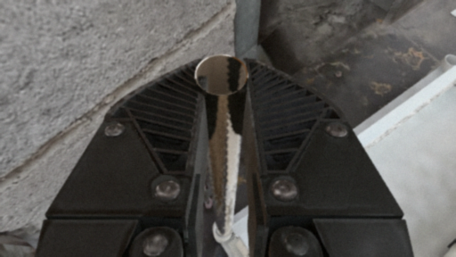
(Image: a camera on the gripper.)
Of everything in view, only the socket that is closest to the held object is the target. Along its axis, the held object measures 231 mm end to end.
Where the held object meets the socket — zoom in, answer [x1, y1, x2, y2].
[190, 157, 290, 257]
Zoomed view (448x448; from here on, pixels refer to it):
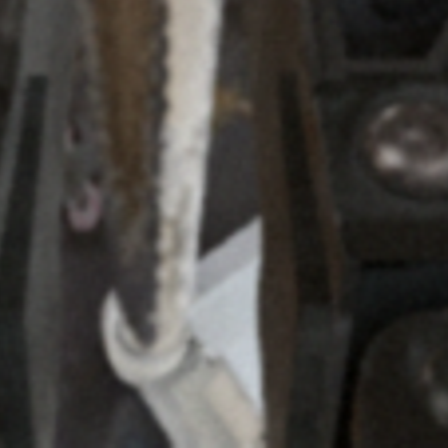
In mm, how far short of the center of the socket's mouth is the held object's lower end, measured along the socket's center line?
Unclear from nearly end-on: about 0 to 26 mm. A side view would help.
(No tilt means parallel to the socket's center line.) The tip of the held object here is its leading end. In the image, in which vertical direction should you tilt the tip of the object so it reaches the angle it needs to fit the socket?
Up
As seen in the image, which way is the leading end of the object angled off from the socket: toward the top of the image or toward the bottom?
bottom
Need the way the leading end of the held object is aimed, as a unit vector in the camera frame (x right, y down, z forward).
[-0.01, 0.49, 0.87]
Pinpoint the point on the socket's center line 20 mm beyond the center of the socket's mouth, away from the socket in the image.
(146, 306)
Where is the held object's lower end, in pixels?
(154, 319)
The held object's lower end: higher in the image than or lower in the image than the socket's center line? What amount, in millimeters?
0.3 mm lower
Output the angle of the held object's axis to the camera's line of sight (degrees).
10.5
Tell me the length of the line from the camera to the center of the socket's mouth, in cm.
30.3 cm
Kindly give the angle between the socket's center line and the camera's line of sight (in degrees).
7.2
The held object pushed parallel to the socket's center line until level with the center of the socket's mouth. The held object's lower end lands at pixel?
(154, 320)
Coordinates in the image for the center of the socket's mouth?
(146, 319)
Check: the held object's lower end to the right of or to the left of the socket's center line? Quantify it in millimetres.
1.7 mm right
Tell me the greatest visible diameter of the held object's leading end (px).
74
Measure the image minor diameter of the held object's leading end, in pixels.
70
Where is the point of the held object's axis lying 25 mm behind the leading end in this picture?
(154, 295)
